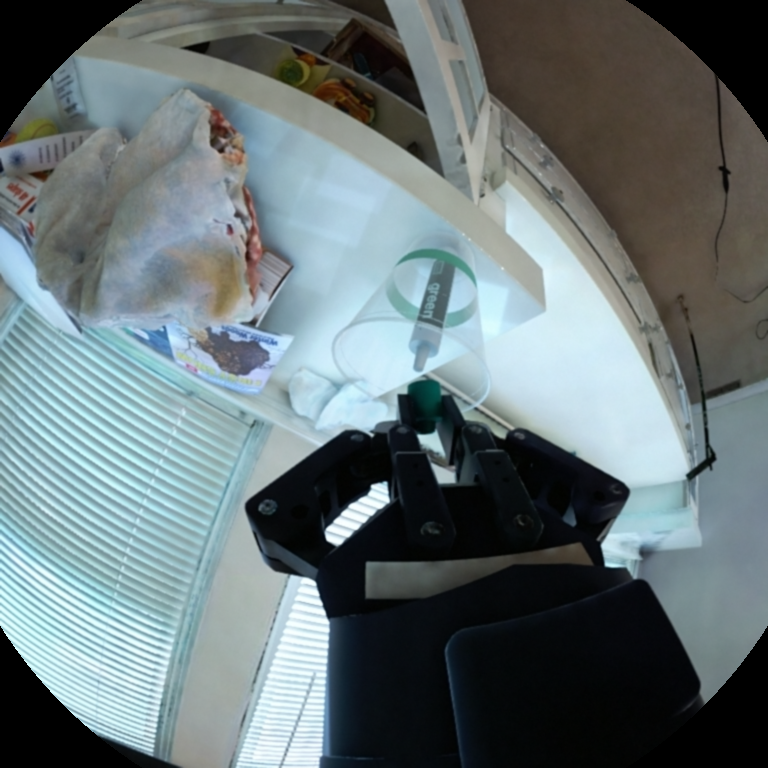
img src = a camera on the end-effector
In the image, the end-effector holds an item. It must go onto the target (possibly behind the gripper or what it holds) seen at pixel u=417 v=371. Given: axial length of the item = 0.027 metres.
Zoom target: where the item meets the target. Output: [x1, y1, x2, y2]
[350, 360, 450, 460]
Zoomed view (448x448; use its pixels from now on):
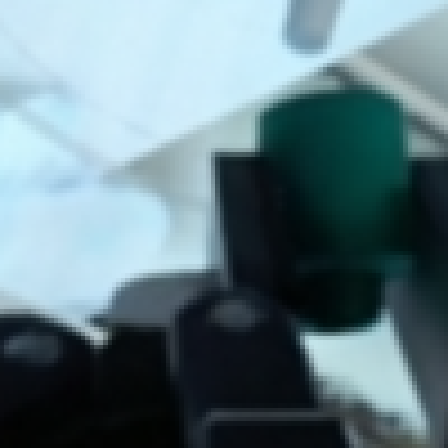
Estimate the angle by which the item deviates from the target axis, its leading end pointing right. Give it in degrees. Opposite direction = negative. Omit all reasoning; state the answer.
-16
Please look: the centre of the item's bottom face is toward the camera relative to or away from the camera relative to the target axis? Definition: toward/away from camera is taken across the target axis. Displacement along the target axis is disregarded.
Away
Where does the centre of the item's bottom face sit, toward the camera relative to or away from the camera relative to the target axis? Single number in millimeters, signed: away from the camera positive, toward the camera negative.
5
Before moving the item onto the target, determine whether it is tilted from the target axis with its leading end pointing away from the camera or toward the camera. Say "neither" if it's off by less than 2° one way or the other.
Toward
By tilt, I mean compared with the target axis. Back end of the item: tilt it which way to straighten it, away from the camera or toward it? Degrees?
Toward the camera, 9°
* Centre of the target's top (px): [301, 51]
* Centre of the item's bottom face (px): [329, 110]
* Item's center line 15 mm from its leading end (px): [334, 228]
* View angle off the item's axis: 70°
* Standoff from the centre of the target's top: 4 mm
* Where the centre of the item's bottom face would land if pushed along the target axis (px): [337, 81]
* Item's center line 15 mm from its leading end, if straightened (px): [301, 217]
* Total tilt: 19°
